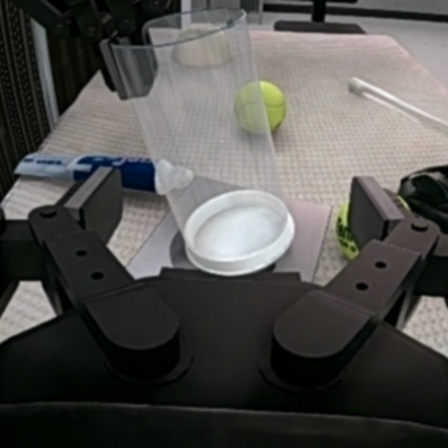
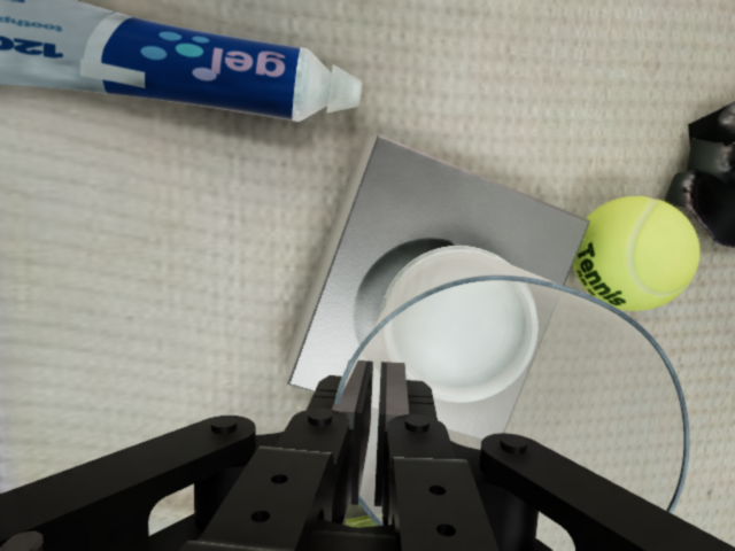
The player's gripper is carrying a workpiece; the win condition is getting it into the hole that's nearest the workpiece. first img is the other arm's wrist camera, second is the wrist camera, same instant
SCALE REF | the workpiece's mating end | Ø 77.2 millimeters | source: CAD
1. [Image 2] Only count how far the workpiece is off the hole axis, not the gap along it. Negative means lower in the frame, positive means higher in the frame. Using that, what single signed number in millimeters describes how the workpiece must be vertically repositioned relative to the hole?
+1.4 mm
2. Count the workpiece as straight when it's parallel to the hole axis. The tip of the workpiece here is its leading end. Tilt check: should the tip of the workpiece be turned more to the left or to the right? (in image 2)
left
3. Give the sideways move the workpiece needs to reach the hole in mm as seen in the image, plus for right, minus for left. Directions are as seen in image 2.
-10.5 mm
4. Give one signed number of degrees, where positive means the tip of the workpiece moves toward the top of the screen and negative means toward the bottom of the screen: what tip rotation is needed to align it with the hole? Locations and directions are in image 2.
3.2
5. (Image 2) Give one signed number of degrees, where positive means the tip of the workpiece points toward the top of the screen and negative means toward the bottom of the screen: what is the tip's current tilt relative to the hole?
-3.2
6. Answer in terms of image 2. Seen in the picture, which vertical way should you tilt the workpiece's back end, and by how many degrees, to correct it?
Down, 3.2°
